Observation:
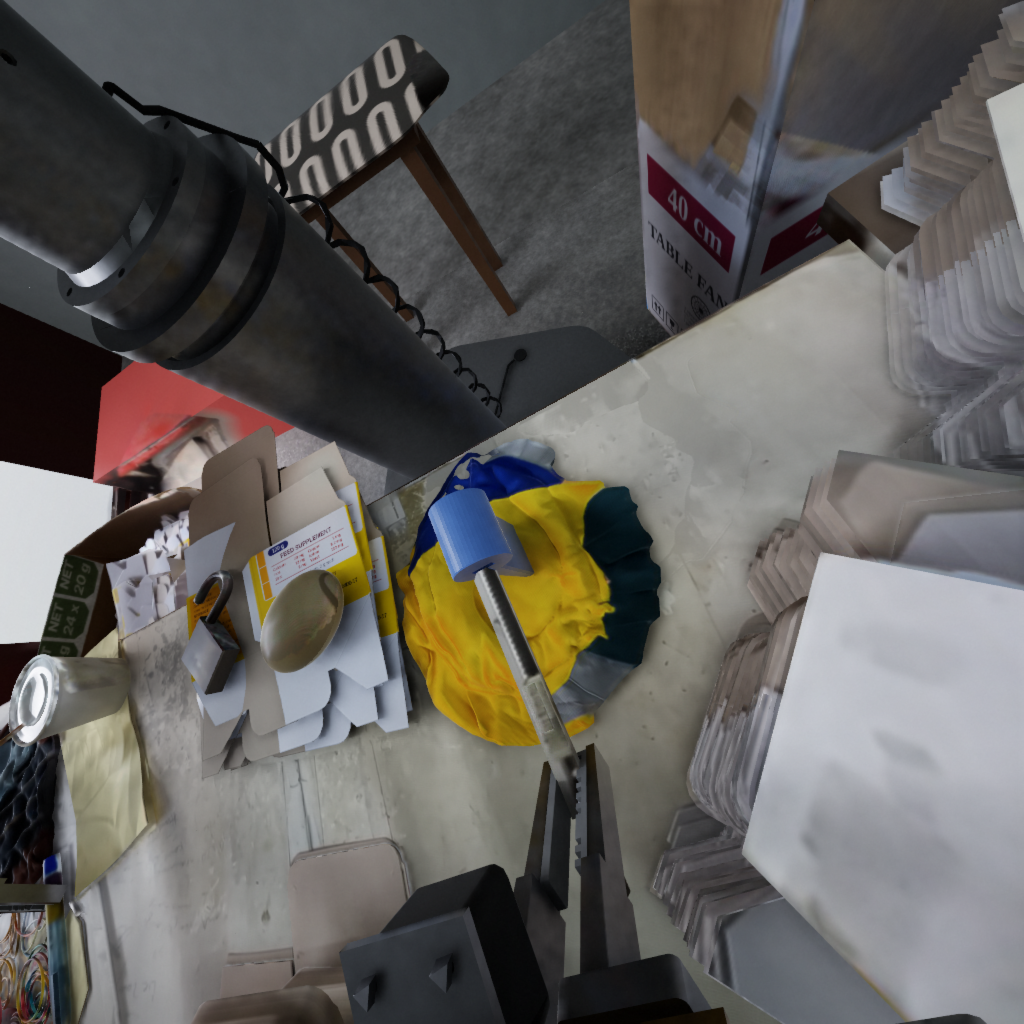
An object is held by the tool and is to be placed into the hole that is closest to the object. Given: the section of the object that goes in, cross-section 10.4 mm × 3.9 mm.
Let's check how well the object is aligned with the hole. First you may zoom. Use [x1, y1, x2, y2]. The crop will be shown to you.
[430, 560, 540, 670]
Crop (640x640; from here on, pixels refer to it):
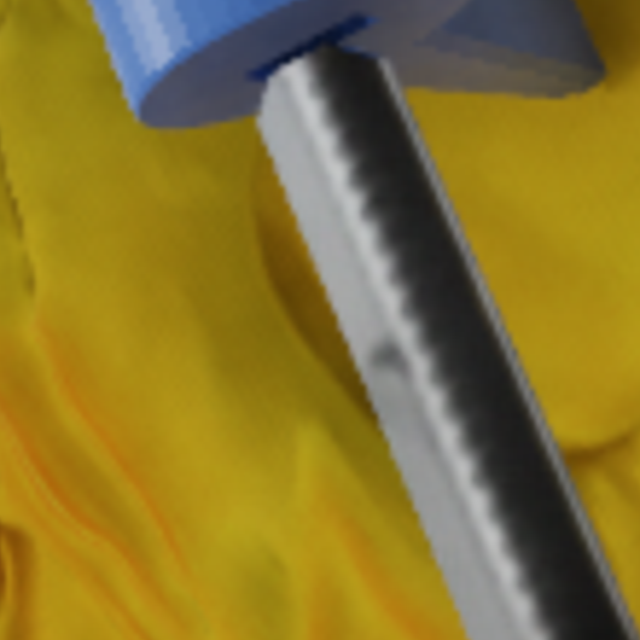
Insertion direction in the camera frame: [-0.39, -0.85, 0.35]
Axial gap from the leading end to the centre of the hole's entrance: 3 mm
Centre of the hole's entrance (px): (311, 47)
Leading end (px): (310, 59)
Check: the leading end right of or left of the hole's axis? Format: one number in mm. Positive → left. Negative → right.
0
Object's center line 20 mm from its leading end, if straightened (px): (411, 305)
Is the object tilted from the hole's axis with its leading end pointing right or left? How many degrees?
1° left
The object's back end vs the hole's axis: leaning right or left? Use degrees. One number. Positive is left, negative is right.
-1
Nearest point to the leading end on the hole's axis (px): (324, 79)
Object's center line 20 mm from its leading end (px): (414, 304)
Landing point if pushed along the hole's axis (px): (296, 26)
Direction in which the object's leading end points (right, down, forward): [-0.41, -0.85, 0.33]
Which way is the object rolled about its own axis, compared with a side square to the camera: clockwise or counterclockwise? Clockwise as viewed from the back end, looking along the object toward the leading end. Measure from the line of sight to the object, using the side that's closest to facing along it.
Counterclockwise
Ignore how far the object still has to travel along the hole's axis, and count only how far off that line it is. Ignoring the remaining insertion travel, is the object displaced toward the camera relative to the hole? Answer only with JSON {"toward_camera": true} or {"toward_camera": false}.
{"toward_camera": true}
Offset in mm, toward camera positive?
8 mm
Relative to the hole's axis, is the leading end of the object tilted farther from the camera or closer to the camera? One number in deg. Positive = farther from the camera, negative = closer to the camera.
-1
